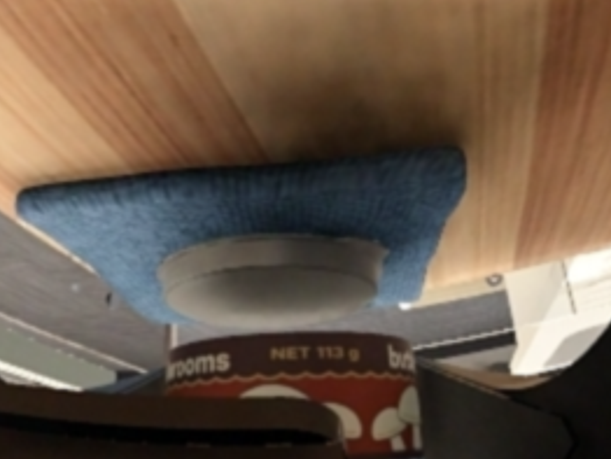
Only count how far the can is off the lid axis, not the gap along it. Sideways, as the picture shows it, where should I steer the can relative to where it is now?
Further left
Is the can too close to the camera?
Yes.
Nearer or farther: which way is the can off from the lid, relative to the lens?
Nearer
